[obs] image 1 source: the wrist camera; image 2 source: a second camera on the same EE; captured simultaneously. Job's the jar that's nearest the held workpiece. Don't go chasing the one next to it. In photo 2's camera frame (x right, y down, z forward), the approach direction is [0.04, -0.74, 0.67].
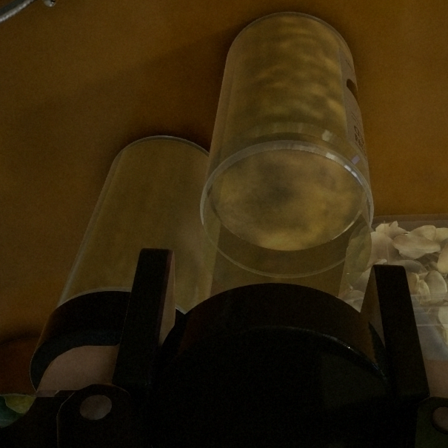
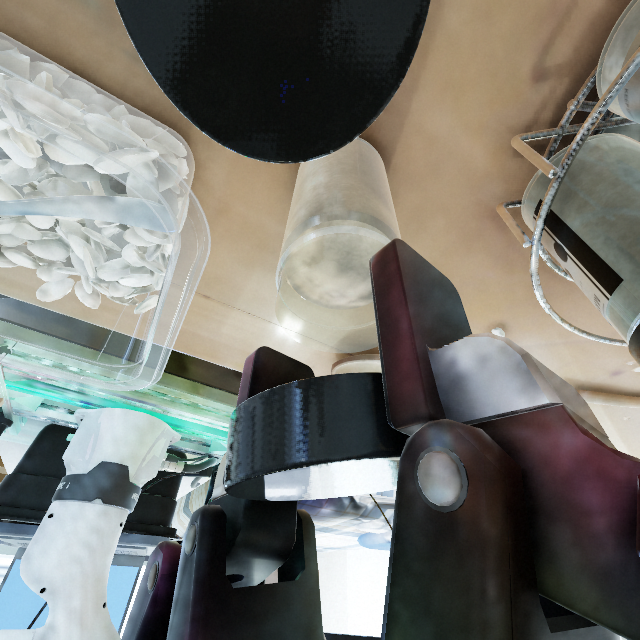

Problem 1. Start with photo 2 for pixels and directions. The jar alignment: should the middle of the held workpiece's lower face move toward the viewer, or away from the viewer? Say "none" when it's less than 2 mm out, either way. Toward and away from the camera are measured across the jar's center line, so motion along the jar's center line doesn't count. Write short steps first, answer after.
Photo 2: leading end at [337, 418], jar at [341, 314]
Photo 1: leading end at [273, 377], jar at [286, 249]
Let g be the gap along the axis, d the offset away from photo 2's camera, and s the offset to the right in photo 2
s ≈ -1.1 mm
In photo 2 it looks 22.1 mm out along the axis: 0.73 g + 0.69 d + 0.01 s = 22.1
In photo 1 it looks 24.5 mm out along the axis: 0.68 g - 0.46 d - 0.57 s = 24.5
Solving: g = 33.1 mm, d = -3.0 mm
Answer: Away
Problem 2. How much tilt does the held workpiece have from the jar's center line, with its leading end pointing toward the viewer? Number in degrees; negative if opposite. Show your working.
If it were straight, the held workpiece would be seen about 66° from end-on
It's seen about 73° from end-on
Its rear end leans 73 - 66 = 7° away from the viewer, so its leading end points toward the viewer
Answer: 7
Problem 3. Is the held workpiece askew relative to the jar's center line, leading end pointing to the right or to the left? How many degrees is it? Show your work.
Leading end at [337, 418]
10 mm back along its center line: [343, 469]
If it were straight, that would be at [337, 468]
The difference has a component of 6.5 px to the right
At about 5.2 px/mm, that's 6.5 / 5.2 = 1.2 mm
Its rear end leans asin(1.2 / 10) = 7° that way, so its leading end points to the left
Answer: Left, 7 deg
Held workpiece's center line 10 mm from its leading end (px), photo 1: [272, 416]
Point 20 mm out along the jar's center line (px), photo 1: [284, 315]
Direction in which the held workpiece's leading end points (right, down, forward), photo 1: [-0.05, -0.43, 0.90]
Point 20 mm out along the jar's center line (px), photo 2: [342, 373]
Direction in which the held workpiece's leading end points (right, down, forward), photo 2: [-0.09, -0.81, 0.58]
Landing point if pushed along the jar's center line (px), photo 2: [337, 307]
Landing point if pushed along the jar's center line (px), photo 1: [279, 257]
